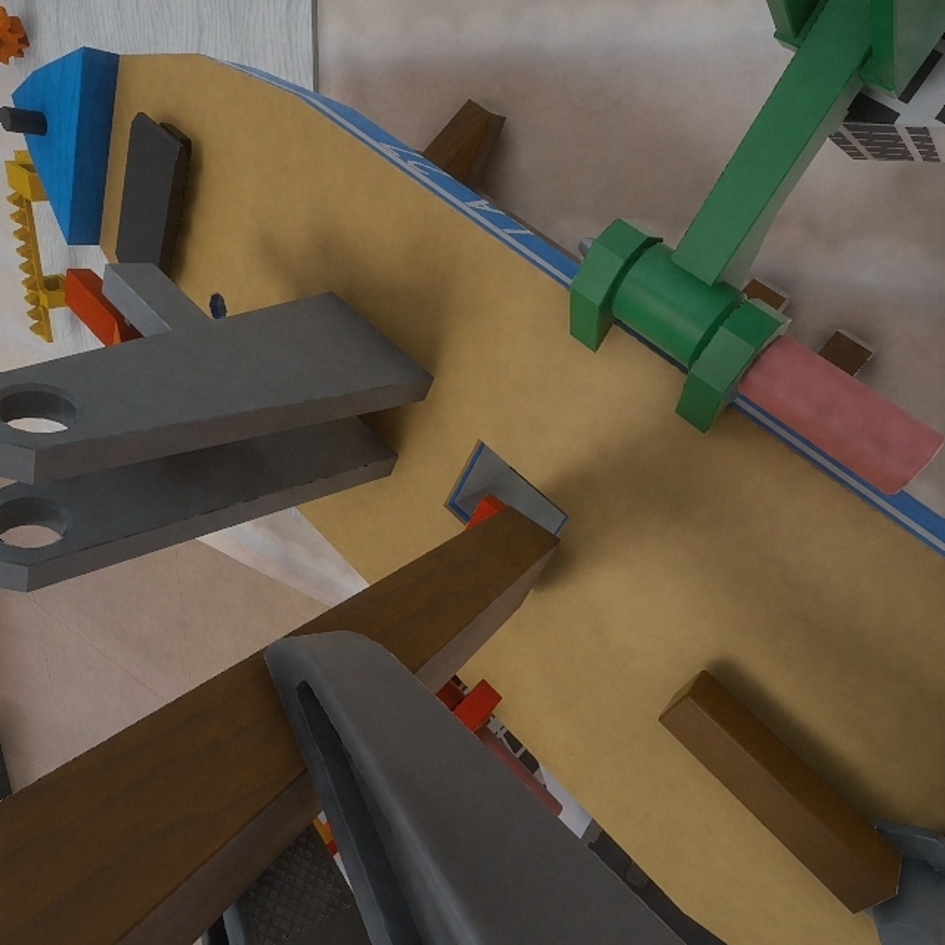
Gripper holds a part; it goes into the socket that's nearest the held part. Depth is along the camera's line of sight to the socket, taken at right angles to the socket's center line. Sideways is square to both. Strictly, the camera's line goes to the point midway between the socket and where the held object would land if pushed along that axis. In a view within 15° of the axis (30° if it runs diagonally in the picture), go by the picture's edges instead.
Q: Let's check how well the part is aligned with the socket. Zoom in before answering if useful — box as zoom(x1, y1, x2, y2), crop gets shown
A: zoom(270, 370, 680, 780)
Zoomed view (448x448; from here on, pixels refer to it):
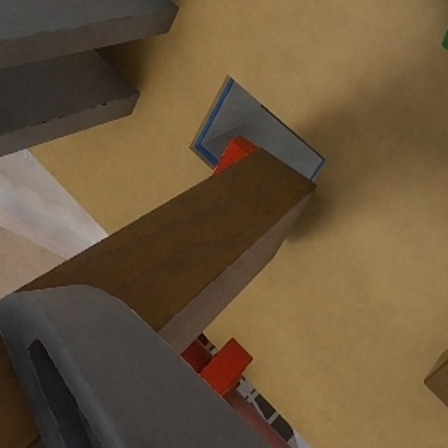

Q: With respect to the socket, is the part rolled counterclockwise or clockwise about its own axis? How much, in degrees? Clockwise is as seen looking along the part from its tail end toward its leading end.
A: Counterclockwise, 5°

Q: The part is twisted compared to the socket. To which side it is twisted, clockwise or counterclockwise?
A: Counterclockwise

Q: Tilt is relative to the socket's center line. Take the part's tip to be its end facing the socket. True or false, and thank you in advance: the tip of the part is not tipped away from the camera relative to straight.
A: False

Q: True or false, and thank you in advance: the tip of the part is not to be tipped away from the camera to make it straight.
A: True

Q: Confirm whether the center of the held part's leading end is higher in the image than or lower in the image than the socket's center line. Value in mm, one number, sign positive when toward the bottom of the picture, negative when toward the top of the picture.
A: 9

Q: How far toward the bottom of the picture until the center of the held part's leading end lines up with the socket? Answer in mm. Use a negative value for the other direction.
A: -9
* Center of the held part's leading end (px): (258, 193)
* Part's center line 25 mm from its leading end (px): (217, 224)
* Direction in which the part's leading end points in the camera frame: [0.39, -0.16, 0.91]
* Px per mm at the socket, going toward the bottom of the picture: 4.1
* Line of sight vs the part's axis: 25°
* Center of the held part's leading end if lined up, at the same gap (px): (243, 159)
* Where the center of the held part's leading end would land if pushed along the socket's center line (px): (268, 187)
